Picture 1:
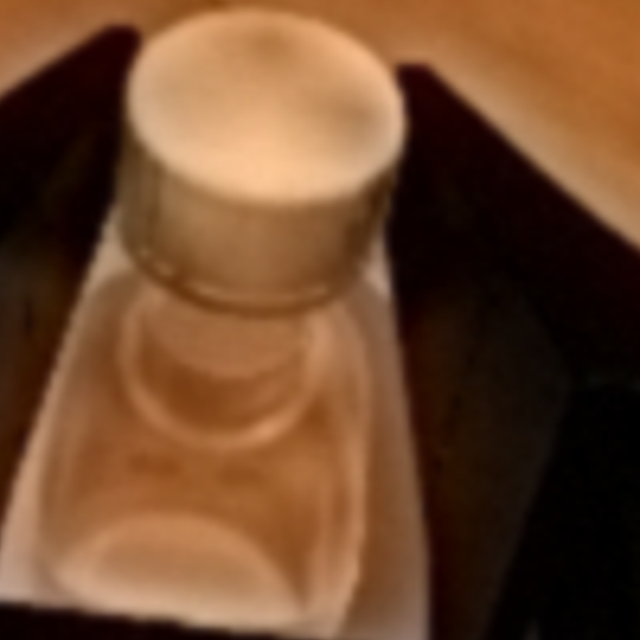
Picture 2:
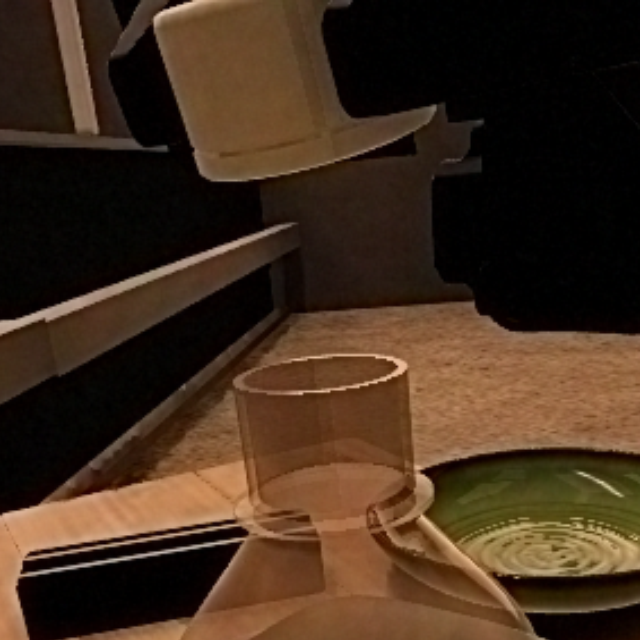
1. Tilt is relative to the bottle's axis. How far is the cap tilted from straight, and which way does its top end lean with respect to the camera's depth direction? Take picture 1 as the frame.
14 degrees, top end away from the camera
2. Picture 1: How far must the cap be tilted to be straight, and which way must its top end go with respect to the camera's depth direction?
14 degrees, top end toward the camera
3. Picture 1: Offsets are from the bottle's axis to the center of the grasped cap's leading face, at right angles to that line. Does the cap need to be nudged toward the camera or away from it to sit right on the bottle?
Away from it
